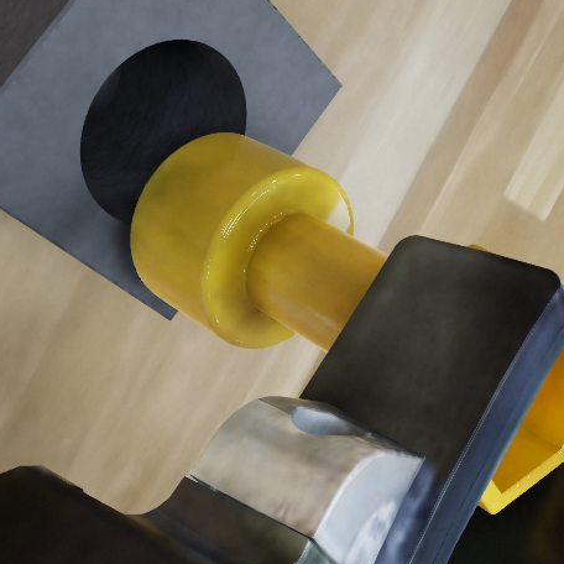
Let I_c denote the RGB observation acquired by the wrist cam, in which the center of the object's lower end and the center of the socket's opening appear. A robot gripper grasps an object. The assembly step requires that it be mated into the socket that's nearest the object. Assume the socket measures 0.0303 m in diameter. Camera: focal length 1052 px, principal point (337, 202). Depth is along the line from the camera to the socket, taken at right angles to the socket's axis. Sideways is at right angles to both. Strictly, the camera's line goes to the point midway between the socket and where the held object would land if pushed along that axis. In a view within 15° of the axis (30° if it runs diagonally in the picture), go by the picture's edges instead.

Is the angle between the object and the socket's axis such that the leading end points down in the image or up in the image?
down
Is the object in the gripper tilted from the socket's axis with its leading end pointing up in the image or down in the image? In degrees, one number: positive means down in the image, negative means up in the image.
2
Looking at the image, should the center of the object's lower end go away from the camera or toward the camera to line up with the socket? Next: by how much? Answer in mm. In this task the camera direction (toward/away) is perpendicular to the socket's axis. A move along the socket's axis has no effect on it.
toward, 11.9 mm
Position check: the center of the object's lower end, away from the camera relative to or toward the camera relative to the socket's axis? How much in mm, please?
away, 11.9 mm
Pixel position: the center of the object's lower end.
(205, 217)
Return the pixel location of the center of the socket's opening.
(168, 135)
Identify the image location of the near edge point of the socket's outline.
(97, 90)
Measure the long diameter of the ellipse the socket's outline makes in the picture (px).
196 px
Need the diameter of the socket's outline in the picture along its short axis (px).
155 px
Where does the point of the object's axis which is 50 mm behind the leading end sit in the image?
(434, 348)
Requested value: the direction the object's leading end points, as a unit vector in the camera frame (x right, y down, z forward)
[-0.67, -0.33, 0.66]
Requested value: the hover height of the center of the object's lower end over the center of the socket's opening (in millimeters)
3.8 mm
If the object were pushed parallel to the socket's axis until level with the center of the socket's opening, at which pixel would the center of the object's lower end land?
(191, 208)
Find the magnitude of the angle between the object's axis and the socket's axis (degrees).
2°
